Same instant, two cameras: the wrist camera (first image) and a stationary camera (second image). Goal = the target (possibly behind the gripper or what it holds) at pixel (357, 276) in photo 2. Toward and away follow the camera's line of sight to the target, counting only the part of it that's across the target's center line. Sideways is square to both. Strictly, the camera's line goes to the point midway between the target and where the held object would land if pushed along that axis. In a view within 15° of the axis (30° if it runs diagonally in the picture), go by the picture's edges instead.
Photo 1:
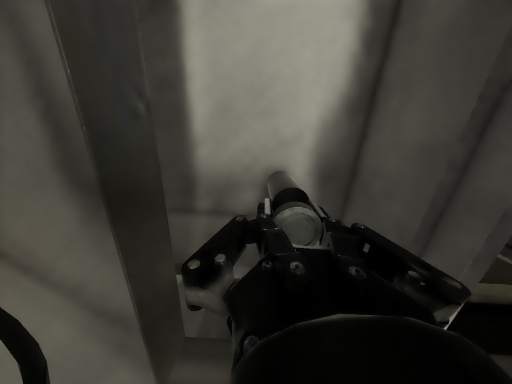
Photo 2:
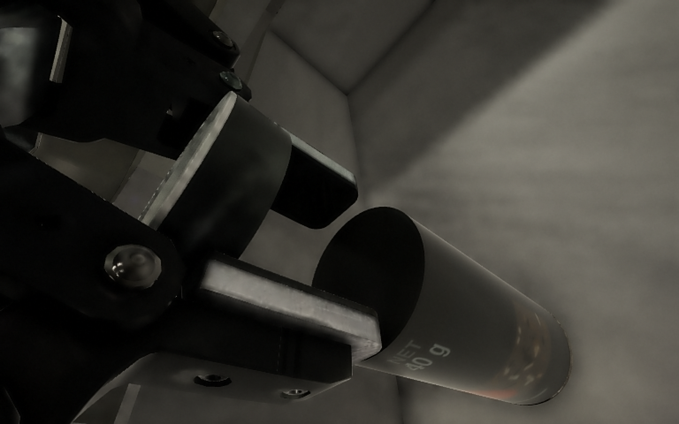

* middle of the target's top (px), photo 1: [290, 205]
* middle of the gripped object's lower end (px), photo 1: [293, 223]
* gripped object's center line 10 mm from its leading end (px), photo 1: [295, 229]
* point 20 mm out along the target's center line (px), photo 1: [294, 213]
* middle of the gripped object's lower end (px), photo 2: [231, 210]
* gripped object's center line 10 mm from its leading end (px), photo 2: [185, 185]
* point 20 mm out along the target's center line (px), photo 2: [294, 246]
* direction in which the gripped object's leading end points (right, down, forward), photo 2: [0.71, 0.49, 0.51]
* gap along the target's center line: 35.0 mm
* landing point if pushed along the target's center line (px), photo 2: [350, 267]
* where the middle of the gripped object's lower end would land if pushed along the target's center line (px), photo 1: [286, 206]
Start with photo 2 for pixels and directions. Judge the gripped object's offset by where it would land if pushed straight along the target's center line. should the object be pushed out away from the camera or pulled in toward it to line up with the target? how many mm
pulled in toward the camera, 4.2 mm
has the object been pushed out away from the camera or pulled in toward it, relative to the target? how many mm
pushed out away from the camera, 4.2 mm
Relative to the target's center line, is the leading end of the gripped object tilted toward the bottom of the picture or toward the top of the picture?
down
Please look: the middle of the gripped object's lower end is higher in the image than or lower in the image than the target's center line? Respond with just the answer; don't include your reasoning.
higher
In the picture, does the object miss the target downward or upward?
It misses upward in the picture.
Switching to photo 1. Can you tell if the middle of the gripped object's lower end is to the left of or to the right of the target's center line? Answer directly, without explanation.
left
